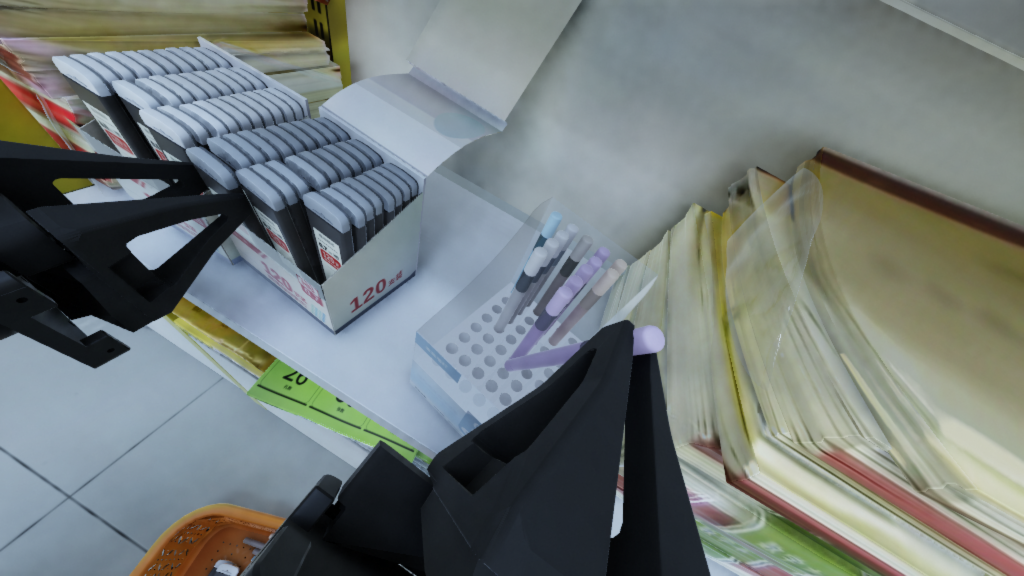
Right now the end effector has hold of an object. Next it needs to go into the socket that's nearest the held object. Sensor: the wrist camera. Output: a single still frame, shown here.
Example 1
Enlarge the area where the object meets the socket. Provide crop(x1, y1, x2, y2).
crop(450, 310, 550, 410)
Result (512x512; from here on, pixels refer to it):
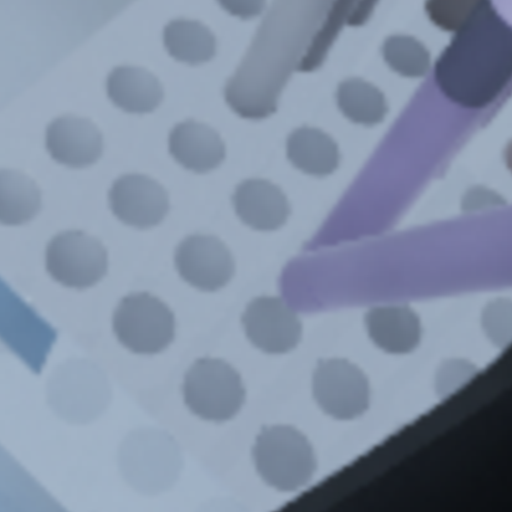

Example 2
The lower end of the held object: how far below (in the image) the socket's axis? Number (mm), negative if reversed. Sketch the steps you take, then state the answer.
Bottom at (303, 285), socket at (273, 323)
Gap along the axis ≈ 14.8 mm
Pushed straight in, it lands at (273, 325)
Its miss has a component of 1.9 px toward the bottom of the picture
Scale that way ≈ 6.47 px/mm
Offset = 1.9 / 6.47 = 0.3 mm
=> 0.3

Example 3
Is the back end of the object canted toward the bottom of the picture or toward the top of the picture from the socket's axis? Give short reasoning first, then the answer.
Bottom at (303, 285)
50 mm back along its center line: (457, 256)
If it were straight, that would be at (431, 113)
The difference has a component of 128.0 px toward the bottom of the picture
At about 7.91 px/mm, that's 128.0 / 7.91 = 16.2 mm
Its back end leans asin(16.2 / 50) = 19° that way, so its bottom points toward the top of the picture
=> down

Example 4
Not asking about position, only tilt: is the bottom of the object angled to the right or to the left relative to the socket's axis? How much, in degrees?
4° left
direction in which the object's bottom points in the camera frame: [-0.35, 0.30, 0.89]
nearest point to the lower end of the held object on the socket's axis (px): (302, 283)
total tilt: 19°
